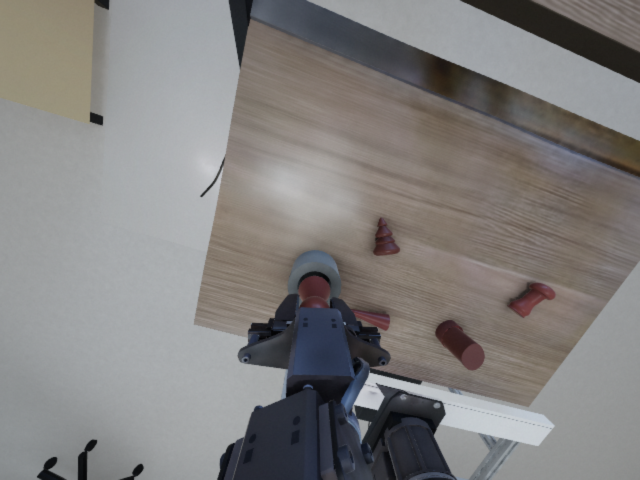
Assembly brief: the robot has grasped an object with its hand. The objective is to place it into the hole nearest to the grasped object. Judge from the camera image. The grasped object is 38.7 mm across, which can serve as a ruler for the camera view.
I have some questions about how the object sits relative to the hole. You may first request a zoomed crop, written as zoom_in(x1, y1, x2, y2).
zoom_in(280, 240, 380, 340)
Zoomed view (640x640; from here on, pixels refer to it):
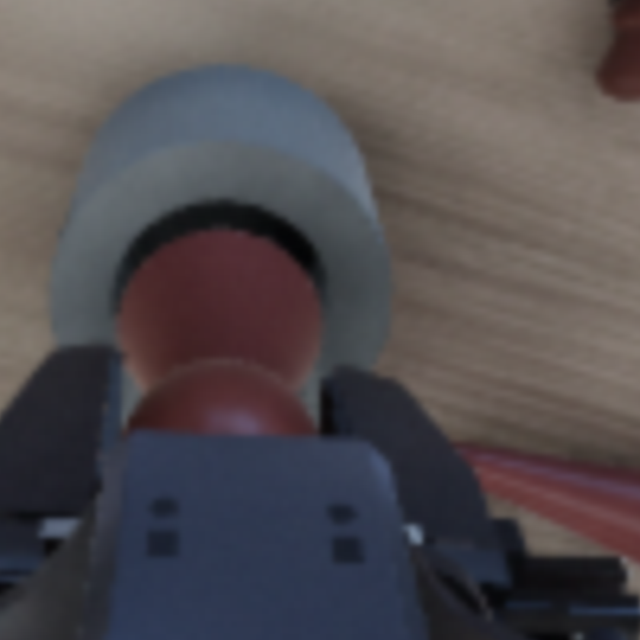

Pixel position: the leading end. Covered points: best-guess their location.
(220, 322)

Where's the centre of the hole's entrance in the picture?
(221, 302)

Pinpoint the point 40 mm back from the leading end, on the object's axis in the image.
(217, 428)

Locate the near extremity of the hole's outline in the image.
(223, 200)

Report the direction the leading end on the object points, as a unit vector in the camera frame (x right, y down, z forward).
[-0.02, -0.16, 0.99]

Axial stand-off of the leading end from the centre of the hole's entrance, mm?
Can't tell exactly at this size: roughly 0 to 15 mm. A closer look would settle it.

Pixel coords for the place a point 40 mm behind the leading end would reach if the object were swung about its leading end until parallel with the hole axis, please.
(217, 446)

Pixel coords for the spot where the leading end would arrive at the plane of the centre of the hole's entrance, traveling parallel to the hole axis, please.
(220, 302)

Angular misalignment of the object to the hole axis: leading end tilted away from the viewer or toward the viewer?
away

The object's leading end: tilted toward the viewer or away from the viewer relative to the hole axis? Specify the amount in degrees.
away, 5°

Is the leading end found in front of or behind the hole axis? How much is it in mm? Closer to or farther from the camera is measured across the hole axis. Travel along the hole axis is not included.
in front, 0.1 mm
